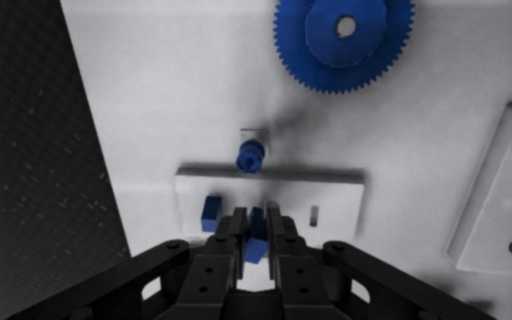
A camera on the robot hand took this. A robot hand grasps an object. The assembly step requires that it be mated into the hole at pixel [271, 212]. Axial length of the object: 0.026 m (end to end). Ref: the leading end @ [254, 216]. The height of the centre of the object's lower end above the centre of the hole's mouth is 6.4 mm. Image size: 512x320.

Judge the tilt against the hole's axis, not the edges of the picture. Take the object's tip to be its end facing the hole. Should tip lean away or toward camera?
away
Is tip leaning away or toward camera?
toward
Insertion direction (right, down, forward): [0.11, -0.45, 0.89]
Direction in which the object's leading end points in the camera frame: [0.01, -0.58, 0.81]
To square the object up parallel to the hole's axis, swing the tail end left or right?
Left
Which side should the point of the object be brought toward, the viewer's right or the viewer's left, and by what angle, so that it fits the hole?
The viewer's right, 6.3°
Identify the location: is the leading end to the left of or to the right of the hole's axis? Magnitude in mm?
10.5 mm left
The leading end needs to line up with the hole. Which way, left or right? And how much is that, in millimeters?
10.5 mm right
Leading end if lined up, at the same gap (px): [271, 219]
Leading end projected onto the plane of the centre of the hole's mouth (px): [255, 210]
